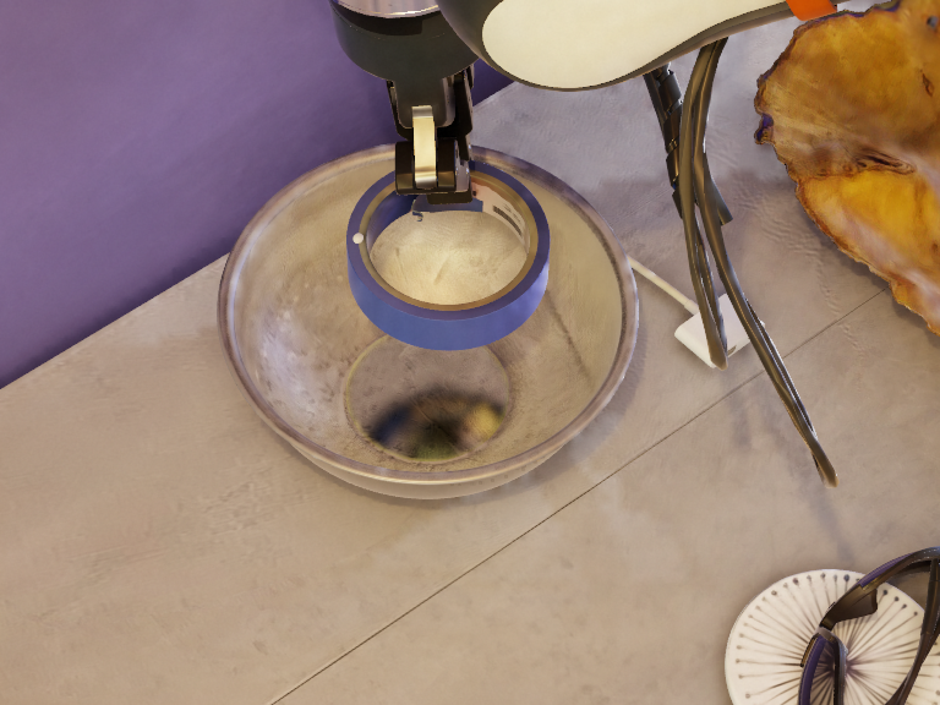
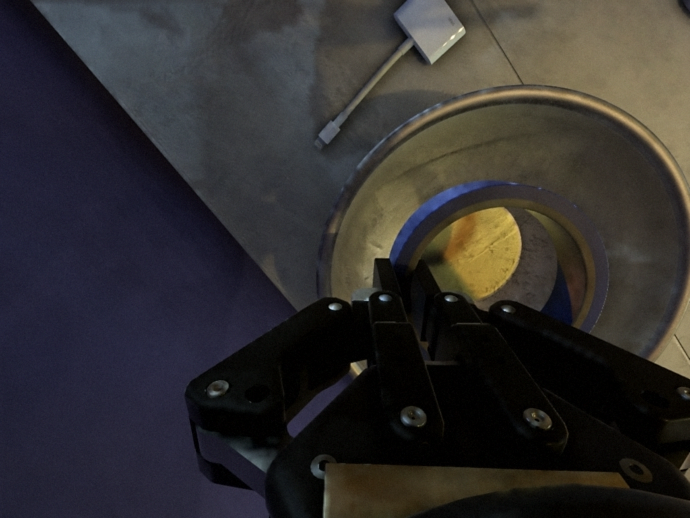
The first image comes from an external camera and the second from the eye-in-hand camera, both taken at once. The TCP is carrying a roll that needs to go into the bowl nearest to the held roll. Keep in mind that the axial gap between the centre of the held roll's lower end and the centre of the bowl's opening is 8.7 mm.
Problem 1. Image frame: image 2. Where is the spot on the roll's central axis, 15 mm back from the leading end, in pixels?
[489, 285]
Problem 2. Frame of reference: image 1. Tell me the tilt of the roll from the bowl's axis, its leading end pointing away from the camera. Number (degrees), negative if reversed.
0
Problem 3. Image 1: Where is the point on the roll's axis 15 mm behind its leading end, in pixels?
[448, 249]
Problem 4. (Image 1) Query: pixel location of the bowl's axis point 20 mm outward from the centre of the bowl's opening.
[428, 278]
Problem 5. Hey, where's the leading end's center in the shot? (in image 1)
[448, 268]
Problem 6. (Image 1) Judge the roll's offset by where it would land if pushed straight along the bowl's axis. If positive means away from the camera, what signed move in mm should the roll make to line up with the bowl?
-14.5 mm
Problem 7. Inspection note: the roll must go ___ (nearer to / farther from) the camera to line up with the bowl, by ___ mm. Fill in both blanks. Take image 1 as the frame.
Nearer to, 14.5 mm
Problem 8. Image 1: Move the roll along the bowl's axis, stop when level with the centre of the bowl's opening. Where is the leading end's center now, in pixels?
[447, 279]
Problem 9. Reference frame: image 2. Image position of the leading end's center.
[479, 275]
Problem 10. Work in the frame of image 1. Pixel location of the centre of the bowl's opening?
[428, 304]
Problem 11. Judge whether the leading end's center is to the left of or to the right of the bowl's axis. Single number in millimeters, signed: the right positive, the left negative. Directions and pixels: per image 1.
9.2
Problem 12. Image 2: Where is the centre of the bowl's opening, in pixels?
[500, 287]
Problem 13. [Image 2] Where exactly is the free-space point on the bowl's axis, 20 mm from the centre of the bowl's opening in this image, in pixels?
[515, 301]
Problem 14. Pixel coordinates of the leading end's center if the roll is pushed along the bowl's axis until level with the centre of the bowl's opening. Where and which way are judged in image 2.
[474, 270]
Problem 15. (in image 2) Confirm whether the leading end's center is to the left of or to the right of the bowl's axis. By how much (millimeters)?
Left, 14.4 mm
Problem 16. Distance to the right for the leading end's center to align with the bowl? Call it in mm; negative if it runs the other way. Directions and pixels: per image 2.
14.4
